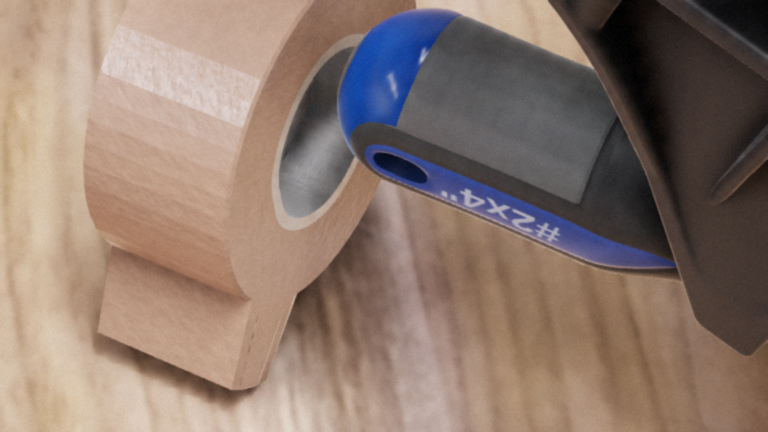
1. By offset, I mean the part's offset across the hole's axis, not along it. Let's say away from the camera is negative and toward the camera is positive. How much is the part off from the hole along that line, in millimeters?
+12 mm

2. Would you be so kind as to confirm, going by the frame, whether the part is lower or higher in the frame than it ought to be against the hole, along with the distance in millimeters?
Higher, 13 mm

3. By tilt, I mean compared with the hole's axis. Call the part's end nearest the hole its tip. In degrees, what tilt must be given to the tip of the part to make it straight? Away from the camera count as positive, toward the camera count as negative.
+8.0°
